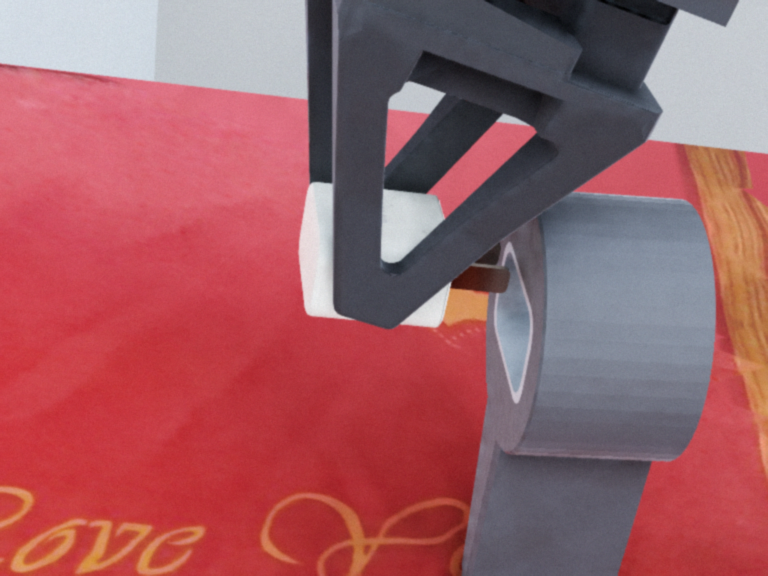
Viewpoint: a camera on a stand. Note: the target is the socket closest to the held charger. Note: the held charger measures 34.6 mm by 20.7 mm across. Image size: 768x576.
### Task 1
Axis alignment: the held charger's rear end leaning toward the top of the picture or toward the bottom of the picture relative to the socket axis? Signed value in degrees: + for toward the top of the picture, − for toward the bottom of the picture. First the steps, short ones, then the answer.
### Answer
Leading end at (503,266)
30 mm back along its center line: (377,254)
If it were straight, that would be at (376,258)
The difference has a component of 4.8 px toward the top of the picture
At about 4.35 px/mm, that's 4.8 / 4.35 = 1.1 mm
Its rear end leans asin(1.1 / 30) = 2° that way, so its leading end points toward the bottom of the picture
Final answer: 2

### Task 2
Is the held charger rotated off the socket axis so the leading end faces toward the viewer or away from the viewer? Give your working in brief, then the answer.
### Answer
If it were straight, the held charger would be seen about 78° from end-on
It's seen about 76° from end-on
Its rear end leans 78 - 76 = 2° toward the viewer, so its leading end points away from the viewer
Final answer: Away

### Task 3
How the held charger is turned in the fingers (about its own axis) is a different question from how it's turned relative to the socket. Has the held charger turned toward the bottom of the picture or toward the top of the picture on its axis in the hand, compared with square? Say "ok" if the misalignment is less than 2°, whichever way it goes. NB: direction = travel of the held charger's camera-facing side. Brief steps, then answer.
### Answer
Across its leading end, its midline runs from (500,278) to (506,255)
Square in the fingers, that would run from (500,278) to (506,254)
So it's rolled about 1° toward the bottom of the picture
Final answer: ok
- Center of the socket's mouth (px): (512,320)
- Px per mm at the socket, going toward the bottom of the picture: 4.3
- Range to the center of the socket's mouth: 37.0 cm
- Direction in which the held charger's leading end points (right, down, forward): [0.98, 0.10, 0.17]
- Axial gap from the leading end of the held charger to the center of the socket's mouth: 3.3 mm
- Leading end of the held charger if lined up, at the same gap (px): (498,320)
